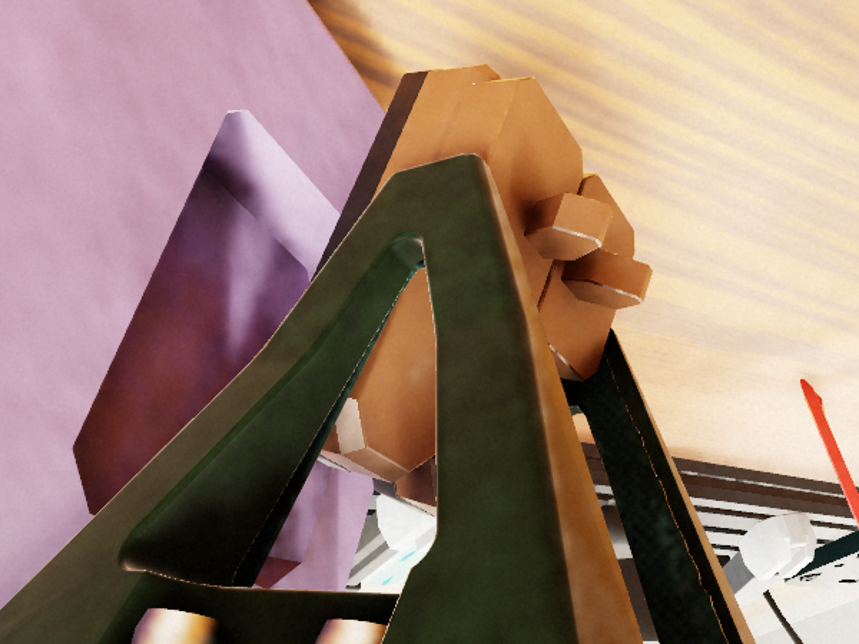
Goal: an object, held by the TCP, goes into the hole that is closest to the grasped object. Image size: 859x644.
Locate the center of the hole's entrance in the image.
[263, 357]
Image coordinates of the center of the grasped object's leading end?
[420, 303]
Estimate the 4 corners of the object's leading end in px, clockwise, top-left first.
[409, 58], [540, 222], [430, 520], [245, 422]
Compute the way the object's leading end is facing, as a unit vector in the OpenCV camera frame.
[-0.78, -0.10, 0.62]
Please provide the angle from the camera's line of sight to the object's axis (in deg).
51
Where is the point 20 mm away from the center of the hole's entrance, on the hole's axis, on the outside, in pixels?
[362, 359]
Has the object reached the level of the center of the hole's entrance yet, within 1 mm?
No
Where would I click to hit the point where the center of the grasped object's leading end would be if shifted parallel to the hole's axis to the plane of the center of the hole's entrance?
[314, 305]
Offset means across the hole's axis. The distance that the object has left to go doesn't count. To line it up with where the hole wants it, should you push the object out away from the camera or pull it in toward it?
Pull in
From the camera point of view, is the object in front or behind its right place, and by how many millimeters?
Behind, 13.5 mm
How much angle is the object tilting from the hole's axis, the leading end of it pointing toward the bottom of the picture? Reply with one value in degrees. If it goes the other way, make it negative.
-6
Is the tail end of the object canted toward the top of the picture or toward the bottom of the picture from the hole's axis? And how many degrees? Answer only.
6 deg down
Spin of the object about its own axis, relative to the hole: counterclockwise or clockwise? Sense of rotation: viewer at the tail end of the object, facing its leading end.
Counterclockwise
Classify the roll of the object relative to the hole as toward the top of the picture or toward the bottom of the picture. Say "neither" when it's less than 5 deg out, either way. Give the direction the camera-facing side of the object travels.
neither
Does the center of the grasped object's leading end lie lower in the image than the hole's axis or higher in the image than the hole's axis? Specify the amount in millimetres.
9.0 mm higher
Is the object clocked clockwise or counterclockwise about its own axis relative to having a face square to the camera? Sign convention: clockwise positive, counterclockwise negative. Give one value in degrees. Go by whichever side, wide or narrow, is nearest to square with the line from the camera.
24
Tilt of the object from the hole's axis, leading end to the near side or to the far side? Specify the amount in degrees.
8 deg to the far side
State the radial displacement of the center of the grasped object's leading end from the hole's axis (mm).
16.2
